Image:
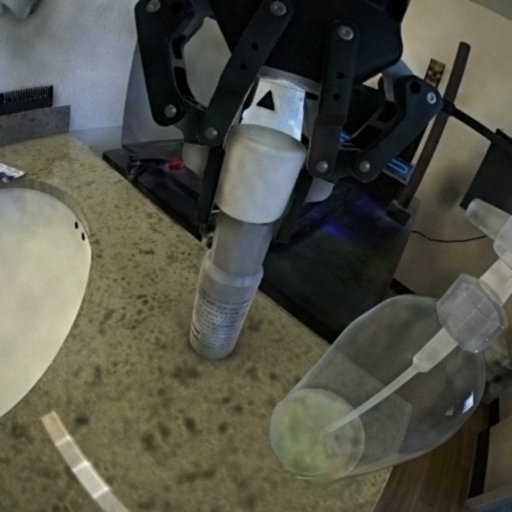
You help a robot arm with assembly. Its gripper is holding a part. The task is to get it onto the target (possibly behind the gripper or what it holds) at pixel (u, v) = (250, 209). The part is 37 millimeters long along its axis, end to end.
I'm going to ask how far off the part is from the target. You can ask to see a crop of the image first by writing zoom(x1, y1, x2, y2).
zoom(160, 90, 330, 260)
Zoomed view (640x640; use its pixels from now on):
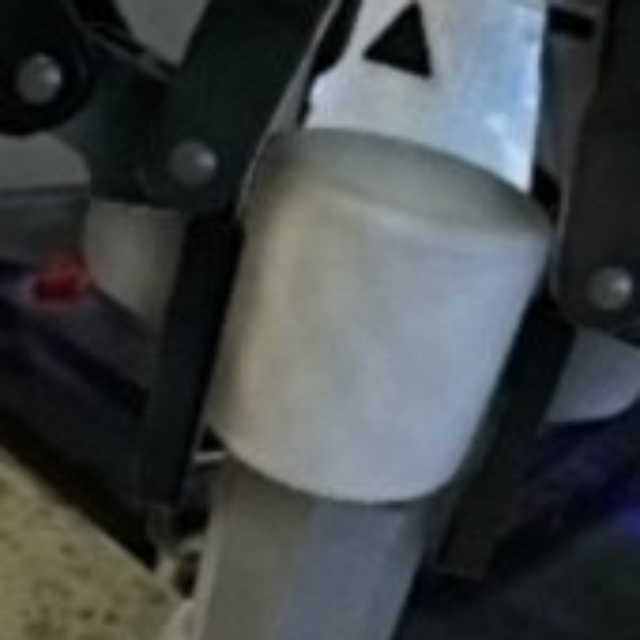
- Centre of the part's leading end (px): (330, 426)
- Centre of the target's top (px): (340, 450)
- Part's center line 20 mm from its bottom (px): (370, 295)
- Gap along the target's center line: 2.8 mm
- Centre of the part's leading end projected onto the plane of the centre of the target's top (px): (325, 445)
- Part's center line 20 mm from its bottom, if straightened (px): (372, 288)
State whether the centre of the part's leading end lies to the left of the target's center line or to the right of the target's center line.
Left
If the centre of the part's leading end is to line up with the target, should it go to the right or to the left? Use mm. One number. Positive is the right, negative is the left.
+2.1
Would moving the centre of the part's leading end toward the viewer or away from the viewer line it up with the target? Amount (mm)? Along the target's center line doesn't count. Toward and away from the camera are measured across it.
0.3 mm toward
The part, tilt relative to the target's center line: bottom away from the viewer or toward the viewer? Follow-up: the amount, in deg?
8 degrees away
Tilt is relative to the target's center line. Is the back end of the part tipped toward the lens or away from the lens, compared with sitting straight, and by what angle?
Toward the lens, 8°
